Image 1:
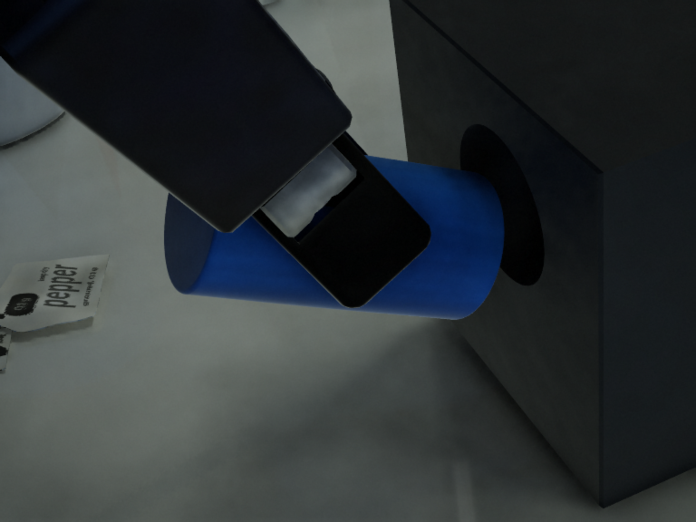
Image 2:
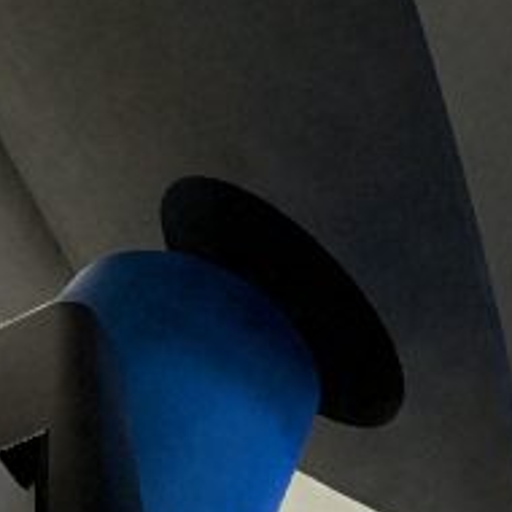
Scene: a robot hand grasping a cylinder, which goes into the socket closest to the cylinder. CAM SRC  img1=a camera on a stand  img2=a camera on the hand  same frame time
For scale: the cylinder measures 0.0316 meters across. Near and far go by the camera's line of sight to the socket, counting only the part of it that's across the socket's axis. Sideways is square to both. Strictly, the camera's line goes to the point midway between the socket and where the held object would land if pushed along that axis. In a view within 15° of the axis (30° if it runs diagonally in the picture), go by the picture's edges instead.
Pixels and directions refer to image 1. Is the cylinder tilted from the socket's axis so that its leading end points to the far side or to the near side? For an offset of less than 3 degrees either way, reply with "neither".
Far side
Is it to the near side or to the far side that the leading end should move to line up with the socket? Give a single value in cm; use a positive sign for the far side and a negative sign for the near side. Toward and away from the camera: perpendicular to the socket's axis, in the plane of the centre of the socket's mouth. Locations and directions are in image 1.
-0.2
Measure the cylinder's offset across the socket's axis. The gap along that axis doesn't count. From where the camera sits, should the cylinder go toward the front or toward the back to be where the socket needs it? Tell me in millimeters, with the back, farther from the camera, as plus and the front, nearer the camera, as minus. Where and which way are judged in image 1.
-2 mm
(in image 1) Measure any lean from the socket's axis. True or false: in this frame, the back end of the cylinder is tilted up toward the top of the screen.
True
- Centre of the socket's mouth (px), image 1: [500, 205]
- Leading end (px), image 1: [464, 246]
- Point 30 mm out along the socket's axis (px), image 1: [370, 254]
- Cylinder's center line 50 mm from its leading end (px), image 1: [241, 217]
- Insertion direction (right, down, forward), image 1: [0.91, -0.34, 0.24]
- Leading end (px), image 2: [187, 360]
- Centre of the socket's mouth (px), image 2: [272, 310]
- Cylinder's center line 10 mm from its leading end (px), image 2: [150, 421]
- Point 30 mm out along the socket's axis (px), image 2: [69, 491]
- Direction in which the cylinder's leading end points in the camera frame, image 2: [0.35, -0.45, 0.82]
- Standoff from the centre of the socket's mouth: 1.0 cm
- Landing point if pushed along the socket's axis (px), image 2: [245, 308]
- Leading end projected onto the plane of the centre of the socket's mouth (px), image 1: [505, 230]
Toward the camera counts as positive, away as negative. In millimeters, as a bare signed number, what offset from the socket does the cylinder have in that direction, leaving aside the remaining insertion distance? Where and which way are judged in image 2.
-5
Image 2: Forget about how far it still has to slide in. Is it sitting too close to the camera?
No
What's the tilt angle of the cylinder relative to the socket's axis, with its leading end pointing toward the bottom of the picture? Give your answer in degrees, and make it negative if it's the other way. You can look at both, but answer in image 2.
-13
